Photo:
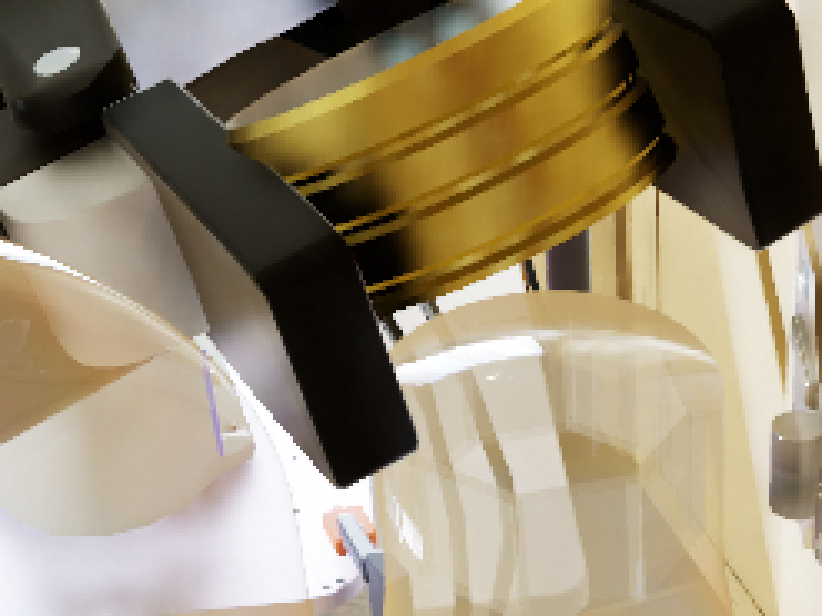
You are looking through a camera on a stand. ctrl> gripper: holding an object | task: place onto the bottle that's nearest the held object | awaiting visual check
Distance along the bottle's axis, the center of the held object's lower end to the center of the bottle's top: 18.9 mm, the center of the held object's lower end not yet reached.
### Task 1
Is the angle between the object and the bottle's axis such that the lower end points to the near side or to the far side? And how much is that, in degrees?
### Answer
Near side, 21°
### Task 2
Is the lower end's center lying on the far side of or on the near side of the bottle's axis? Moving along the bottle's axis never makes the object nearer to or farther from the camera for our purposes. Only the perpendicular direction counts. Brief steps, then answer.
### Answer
Lower end at (487, 232), bottle at (542, 391)
Gap along the axis ≈ 18.9 mm
Pushed straight on, it lands at (500, 408)
Its miss has a component of 14.7 px to the near side
Scale that way ≈ 6.82 px/mm
Offset = 14.7 / 6.82 = 2.2 mm
Answer: Near side
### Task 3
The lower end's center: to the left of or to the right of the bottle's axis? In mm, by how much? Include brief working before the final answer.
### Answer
Lower end at (487, 232), bottle at (542, 391)
Gap along the axis ≈ 18.9 mm
Pushed straight on, it lands at (500, 408)
Its miss has a component of 42.6 px left
Scale that way ≈ 11.17 px/mm
Offset = 42.6 / 11.17 = 3.8 mm
Answer: Left, 3.8 mm
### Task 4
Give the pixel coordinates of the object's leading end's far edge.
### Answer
(508, 183)
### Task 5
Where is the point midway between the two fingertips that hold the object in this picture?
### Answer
(568, 252)
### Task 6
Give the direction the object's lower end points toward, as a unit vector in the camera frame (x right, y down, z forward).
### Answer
[0.43, 0.88, 0.18]
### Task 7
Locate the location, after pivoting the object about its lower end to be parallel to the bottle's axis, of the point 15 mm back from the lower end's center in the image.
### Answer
(475, 75)
